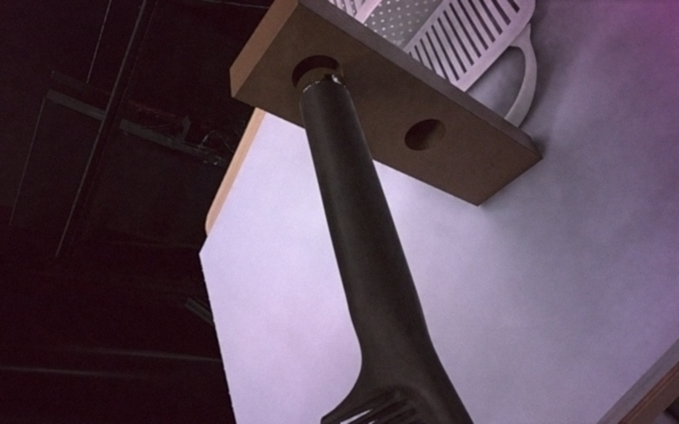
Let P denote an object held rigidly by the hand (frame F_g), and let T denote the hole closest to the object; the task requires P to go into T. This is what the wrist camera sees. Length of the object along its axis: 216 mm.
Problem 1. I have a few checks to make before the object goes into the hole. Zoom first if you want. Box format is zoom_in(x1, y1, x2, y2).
zoom_in(200, 50, 410, 260)
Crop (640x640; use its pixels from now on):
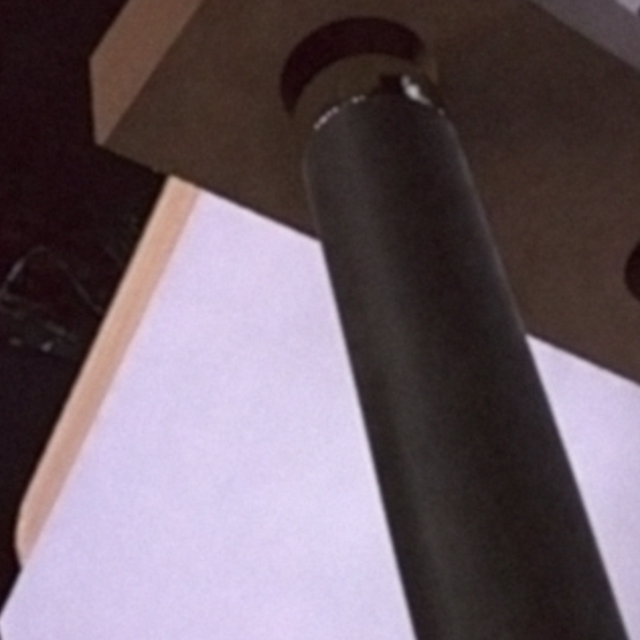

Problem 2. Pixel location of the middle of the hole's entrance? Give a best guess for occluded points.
(358, 84)

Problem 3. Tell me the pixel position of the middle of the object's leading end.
(366, 112)

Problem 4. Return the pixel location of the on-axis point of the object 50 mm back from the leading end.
(445, 415)

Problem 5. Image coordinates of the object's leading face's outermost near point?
(351, 50)

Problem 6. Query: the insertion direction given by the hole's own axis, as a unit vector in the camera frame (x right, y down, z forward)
[-0.18, -0.78, 0.59]

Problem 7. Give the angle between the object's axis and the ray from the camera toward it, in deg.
39 degrees

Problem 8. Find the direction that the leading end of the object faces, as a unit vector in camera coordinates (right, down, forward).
[-0.19, -0.79, 0.58]

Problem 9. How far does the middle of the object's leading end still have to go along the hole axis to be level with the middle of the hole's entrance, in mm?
8.0 mm

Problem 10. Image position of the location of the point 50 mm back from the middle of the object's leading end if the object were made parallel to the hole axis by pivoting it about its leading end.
(442, 412)

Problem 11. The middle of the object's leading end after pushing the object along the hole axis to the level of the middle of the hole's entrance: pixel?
(356, 73)

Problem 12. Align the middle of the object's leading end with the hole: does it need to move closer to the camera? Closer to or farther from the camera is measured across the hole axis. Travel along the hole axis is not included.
no

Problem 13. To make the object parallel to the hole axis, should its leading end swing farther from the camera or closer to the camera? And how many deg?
farther, 1 degree

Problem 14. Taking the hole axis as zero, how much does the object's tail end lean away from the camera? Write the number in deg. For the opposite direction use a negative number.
1
